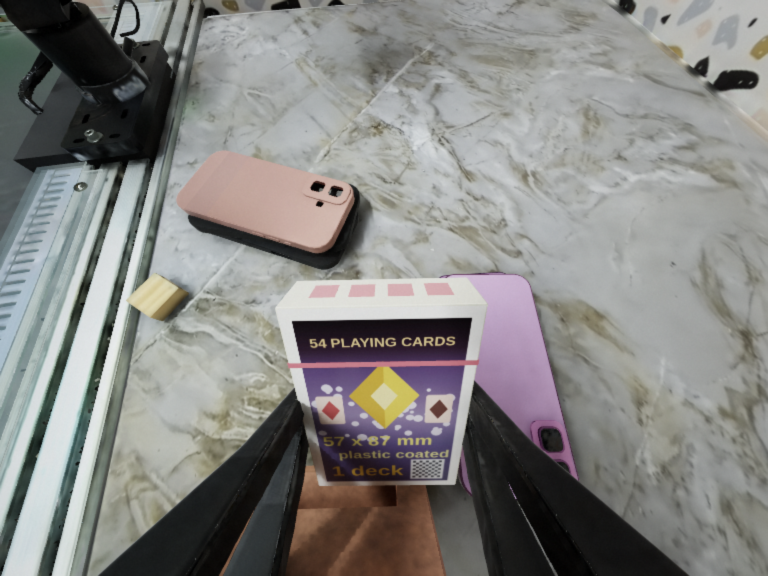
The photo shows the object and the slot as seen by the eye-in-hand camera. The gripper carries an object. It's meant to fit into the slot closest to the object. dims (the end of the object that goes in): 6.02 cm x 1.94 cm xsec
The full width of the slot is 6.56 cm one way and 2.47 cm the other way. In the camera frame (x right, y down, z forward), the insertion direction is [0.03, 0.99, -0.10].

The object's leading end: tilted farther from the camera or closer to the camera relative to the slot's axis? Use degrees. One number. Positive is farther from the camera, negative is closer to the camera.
30

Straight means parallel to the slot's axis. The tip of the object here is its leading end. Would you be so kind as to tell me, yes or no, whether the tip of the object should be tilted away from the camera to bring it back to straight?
No

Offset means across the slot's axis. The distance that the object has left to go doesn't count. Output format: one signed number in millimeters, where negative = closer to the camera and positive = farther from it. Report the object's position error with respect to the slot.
-9.4

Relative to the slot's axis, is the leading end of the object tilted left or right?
Right

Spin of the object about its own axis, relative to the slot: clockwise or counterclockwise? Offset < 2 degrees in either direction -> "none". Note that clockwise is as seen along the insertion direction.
none
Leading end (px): [386, 462]
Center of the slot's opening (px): [330, 488]
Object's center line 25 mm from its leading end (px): [385, 427]
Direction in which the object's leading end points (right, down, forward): [0.02, 0.91, 0.42]
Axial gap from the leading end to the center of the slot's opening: 1.46 cm
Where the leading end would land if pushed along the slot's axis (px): [387, 495]
